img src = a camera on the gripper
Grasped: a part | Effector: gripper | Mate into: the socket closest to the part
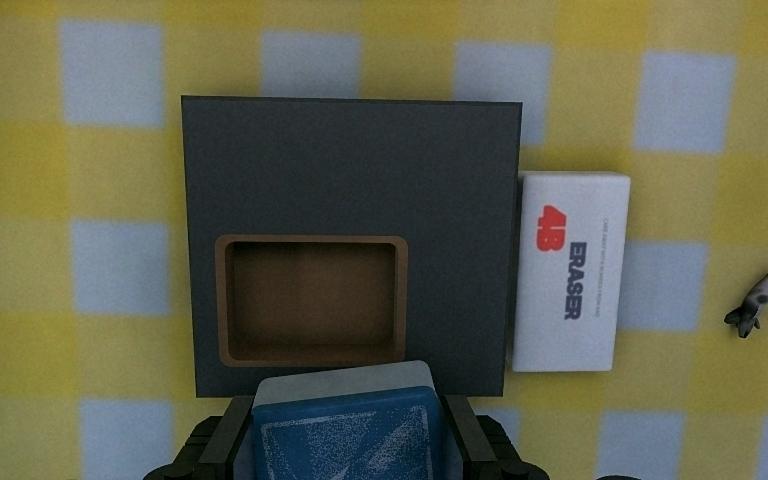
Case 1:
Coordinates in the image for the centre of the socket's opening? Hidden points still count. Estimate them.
(312, 302)

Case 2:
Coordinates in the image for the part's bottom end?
(350, 420)

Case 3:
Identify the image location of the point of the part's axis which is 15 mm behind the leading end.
(350, 454)

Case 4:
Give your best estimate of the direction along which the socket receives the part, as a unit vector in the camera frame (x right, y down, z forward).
[-0.05, -0.22, 0.97]

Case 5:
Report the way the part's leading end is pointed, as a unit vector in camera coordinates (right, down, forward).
[-0.04, -0.25, 0.97]

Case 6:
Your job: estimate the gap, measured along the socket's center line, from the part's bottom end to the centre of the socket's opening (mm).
6.1 mm

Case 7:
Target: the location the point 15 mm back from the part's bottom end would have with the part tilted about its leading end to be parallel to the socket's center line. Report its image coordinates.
(350, 452)

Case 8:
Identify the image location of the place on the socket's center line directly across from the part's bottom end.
(310, 310)

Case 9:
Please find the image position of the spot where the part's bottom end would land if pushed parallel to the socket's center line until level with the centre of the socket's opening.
(350, 408)

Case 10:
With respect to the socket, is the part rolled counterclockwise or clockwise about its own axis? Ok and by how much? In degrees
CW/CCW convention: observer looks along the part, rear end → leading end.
counterclockwise, 7°

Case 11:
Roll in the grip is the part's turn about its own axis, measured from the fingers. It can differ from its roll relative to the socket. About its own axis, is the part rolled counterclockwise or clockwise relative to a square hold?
counterclockwise

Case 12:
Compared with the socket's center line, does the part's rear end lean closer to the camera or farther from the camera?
farther

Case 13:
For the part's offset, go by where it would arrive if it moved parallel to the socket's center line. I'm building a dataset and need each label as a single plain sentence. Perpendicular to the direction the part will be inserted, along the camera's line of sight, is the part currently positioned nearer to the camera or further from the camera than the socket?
It is positioned further from the camera.

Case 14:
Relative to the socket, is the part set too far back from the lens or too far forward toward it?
Too far back from the lens, 28.6 mm.

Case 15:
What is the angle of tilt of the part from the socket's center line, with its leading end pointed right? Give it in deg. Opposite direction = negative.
0
